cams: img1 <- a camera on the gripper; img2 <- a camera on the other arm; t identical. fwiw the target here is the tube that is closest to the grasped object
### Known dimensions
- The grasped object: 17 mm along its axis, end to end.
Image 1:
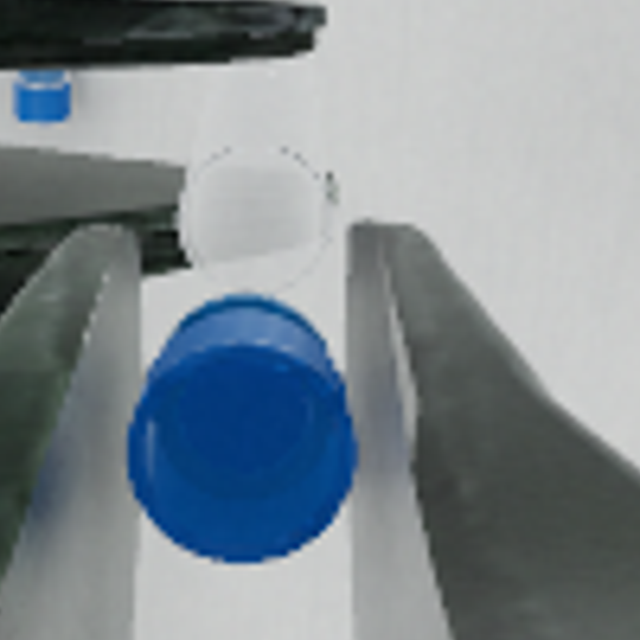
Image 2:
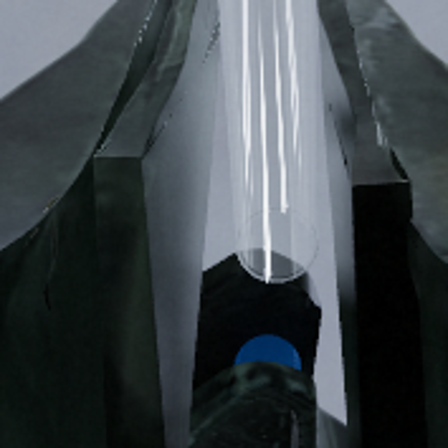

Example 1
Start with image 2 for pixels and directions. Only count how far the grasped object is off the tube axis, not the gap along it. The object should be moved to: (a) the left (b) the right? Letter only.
b
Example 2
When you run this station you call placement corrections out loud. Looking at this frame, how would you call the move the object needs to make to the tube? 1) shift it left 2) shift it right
2
